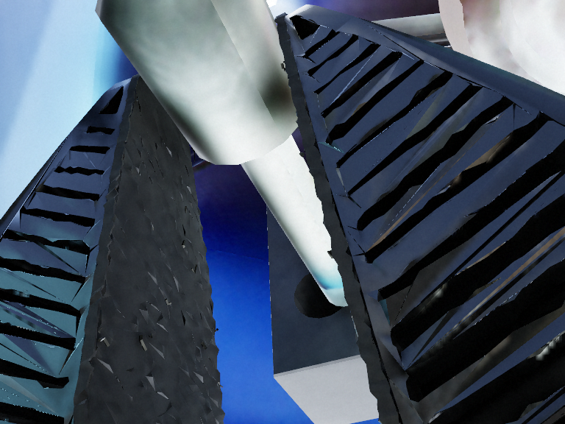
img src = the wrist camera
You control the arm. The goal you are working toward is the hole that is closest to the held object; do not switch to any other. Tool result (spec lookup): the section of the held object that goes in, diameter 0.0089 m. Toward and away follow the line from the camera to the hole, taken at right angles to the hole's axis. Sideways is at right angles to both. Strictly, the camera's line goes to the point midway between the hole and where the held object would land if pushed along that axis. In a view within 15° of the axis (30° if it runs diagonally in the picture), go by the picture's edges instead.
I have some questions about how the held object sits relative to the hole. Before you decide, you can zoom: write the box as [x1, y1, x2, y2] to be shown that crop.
[250, 170, 460, 380]
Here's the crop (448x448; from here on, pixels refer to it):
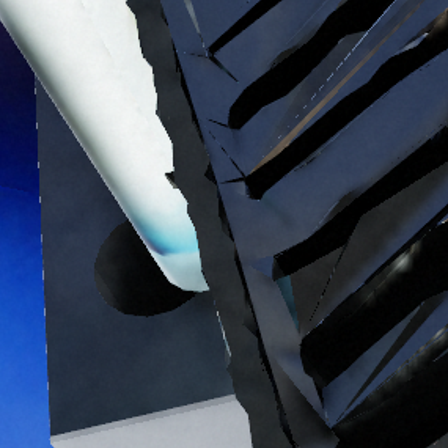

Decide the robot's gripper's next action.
Swing the held object's rear end 5 degrees away from the viewer, pivoting on its leading end. Move the held object 4.8 mm to the left and 3.9 mm away from the viewer. Then slide it straight in.

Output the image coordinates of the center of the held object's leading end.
(202, 251)

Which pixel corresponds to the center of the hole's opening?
(153, 260)

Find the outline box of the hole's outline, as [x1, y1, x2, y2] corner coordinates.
[93, 208, 215, 316]

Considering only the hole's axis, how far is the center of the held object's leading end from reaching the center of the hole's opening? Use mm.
2.7 mm

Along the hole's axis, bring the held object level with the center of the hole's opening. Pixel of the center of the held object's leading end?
(209, 265)

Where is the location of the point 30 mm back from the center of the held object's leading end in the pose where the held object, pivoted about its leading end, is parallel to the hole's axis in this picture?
(100, 56)
